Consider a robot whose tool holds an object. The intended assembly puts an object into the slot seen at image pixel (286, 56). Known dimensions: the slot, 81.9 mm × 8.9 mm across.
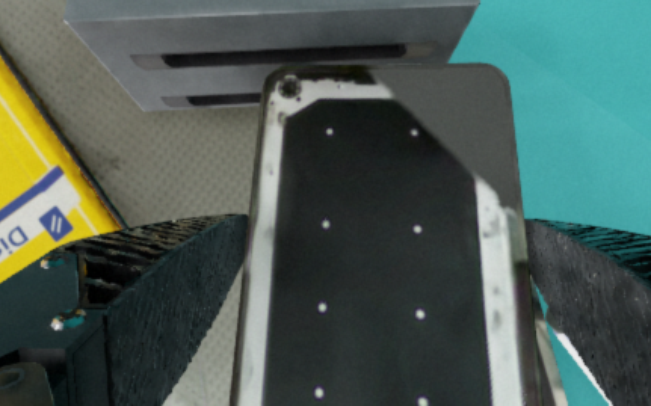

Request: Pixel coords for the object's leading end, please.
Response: x=381, y=66
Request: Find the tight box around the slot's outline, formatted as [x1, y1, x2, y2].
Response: [159, 43, 409, 67]
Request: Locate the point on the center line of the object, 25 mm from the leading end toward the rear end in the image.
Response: x=380, y=140
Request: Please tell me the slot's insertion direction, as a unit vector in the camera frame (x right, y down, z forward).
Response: [-0.06, -0.91, 0.40]
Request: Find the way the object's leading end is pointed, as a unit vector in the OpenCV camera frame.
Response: [0.05, -0.93, 0.36]
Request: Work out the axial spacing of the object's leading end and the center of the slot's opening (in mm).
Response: 8
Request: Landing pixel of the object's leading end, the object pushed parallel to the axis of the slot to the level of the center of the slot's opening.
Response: x=378, y=45
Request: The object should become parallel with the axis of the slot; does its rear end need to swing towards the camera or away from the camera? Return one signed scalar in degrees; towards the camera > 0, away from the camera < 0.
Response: 2
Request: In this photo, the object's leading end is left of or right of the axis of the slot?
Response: right
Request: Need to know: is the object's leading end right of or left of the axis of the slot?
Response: right
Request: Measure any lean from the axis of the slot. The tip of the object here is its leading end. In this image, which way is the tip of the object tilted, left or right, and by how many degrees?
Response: Right, 6 degrees
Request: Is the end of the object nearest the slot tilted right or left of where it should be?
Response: right
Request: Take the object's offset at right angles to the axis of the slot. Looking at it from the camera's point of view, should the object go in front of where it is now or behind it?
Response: behind
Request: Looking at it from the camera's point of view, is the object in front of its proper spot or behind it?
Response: front
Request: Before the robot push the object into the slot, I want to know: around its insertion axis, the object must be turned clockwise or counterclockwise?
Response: Clockwise
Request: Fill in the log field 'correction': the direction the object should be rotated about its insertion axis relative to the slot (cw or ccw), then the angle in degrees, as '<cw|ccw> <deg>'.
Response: cw 9
